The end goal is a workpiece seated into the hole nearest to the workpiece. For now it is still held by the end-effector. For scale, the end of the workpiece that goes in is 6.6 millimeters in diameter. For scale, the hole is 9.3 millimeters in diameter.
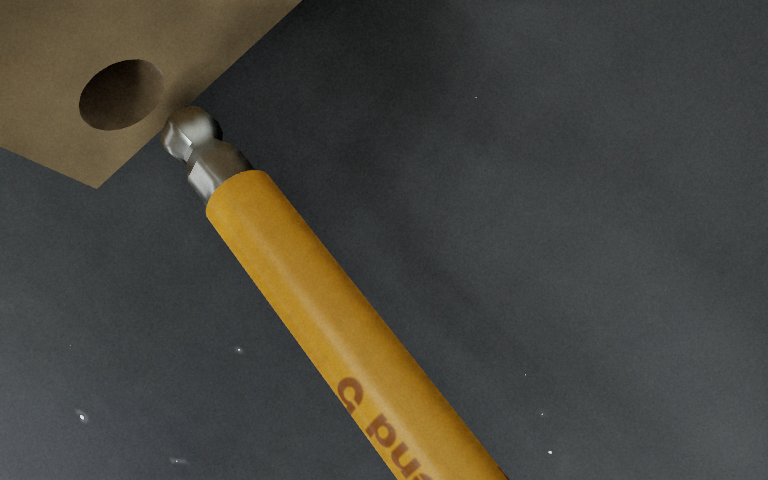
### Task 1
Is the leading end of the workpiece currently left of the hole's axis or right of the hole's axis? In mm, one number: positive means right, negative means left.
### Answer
3.2
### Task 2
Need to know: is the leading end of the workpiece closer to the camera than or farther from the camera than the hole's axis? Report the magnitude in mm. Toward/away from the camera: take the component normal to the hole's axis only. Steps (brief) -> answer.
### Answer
Leading end at [181, 122], hole at [123, 96]
Gap along the axis ≈ 2.2 mm
Pushed straight in, it lands at [171, 109]
Its miss has a component of 37.9 px farther from the camera
Scale that way ≈ 6.35 px/mm
Offset = 37.9 / 6.35 = 6.0 mm
Answer: 6.0 mm farther
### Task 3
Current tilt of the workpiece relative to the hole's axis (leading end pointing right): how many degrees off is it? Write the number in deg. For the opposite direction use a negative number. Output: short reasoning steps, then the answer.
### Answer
Leading end at [181, 122]
30 mm back along its center line: [339, 330]
If it were straight, that would be at [342, 328]
The difference has a component of 3.4 px left
At about 10.51 px/mm, that's 3.4 / 10.51 = 0.3 mm
Its rear end leans asin(0.3 / 30) = 1° that way, so its leading end points right
Answer: 1
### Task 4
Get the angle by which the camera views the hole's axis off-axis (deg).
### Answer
49
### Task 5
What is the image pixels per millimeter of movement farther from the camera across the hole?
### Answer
6.9
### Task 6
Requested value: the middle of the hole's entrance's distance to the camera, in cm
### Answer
7.6 cm
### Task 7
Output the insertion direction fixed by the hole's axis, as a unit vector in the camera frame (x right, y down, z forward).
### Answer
[-0.61, -0.72, 0.33]
